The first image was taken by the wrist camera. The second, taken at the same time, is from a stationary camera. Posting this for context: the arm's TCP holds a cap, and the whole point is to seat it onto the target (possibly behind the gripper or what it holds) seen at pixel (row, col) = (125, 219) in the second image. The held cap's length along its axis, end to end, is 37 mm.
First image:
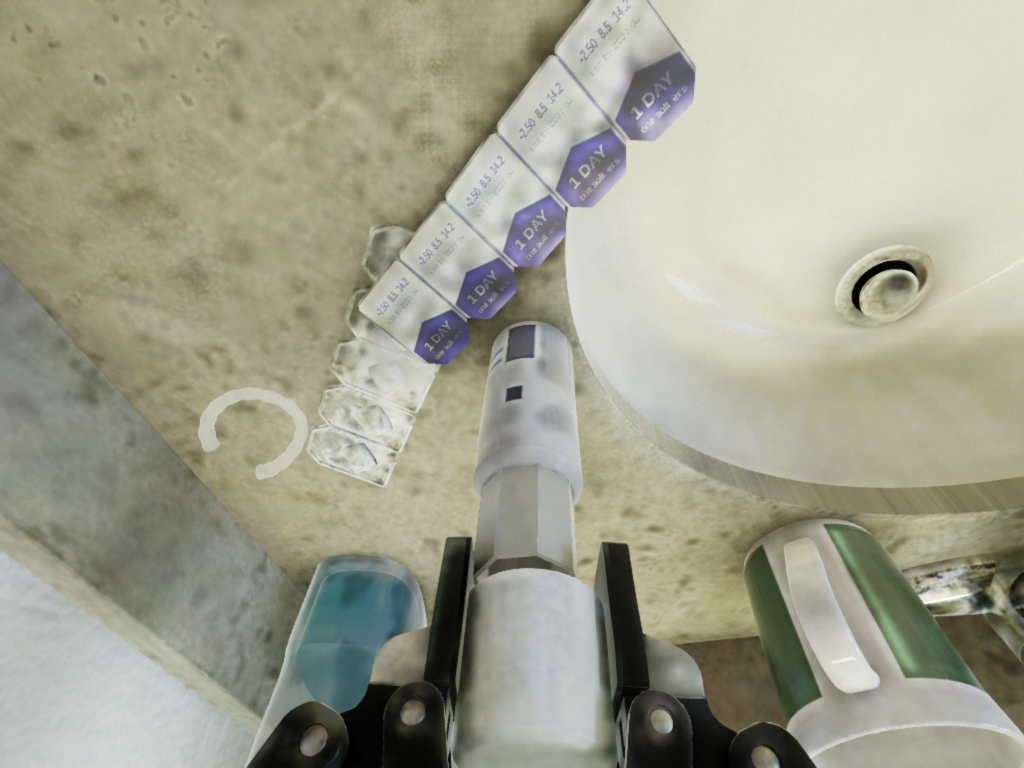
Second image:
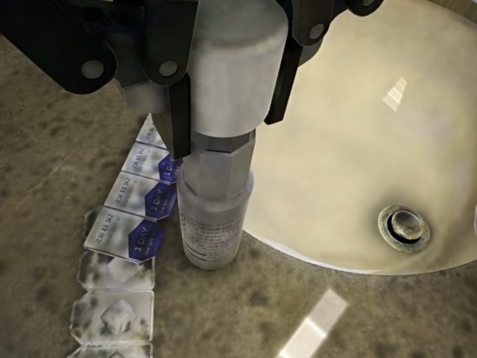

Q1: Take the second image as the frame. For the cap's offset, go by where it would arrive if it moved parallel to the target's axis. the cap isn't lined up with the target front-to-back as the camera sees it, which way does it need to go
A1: forward, toward the camera

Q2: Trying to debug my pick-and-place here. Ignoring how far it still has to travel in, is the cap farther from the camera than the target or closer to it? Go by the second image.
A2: Farther

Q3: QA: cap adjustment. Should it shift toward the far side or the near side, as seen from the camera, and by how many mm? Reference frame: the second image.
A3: Near side, 4.4 mm
